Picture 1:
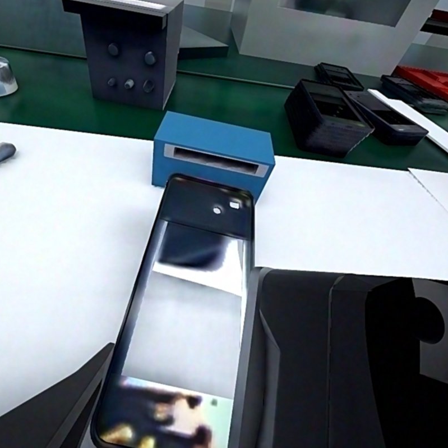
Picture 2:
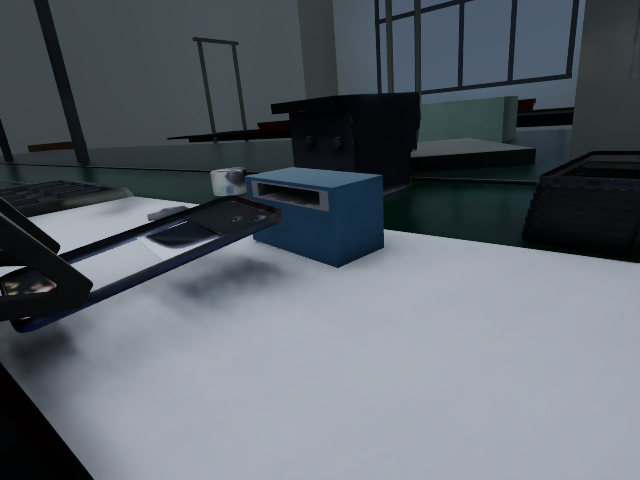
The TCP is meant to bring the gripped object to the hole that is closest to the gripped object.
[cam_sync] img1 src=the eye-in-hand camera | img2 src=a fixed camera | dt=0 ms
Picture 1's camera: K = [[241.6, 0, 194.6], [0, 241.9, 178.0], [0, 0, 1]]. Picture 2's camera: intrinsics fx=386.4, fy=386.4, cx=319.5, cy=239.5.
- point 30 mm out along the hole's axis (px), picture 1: (212, 181)
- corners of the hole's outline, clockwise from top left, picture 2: (257, 182), (319, 191), (320, 208), (258, 196)
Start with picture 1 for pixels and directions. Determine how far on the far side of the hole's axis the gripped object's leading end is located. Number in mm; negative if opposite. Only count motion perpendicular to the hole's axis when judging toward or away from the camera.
3
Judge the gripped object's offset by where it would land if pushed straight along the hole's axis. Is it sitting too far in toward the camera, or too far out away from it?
Too far out away from it
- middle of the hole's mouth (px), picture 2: (285, 194)
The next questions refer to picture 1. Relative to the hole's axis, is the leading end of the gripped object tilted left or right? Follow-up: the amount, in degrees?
right, 1°
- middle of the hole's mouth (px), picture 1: (215, 160)
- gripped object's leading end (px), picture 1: (212, 183)
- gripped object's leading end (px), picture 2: (256, 205)
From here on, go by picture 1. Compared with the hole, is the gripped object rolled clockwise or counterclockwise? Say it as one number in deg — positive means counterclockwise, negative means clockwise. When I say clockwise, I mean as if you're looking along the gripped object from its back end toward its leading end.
-3
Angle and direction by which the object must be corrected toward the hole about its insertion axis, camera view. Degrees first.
3° counterclockwise
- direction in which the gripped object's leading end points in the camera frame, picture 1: [0.16, -0.73, 0.66]
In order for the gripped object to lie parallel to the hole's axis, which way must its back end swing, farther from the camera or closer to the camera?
closer
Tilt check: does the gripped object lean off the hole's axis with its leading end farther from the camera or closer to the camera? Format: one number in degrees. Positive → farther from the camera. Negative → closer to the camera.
-6
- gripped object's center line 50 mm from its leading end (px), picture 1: (204, 232)
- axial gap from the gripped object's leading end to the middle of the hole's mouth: 29 mm
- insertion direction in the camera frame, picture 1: [0.14, -0.66, 0.74]
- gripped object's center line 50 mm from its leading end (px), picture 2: (199, 227)
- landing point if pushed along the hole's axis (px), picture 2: (286, 197)
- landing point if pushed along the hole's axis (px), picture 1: (214, 163)
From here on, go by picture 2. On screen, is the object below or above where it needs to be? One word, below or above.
below
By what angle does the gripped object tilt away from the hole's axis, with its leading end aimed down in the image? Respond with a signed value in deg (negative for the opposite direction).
-6
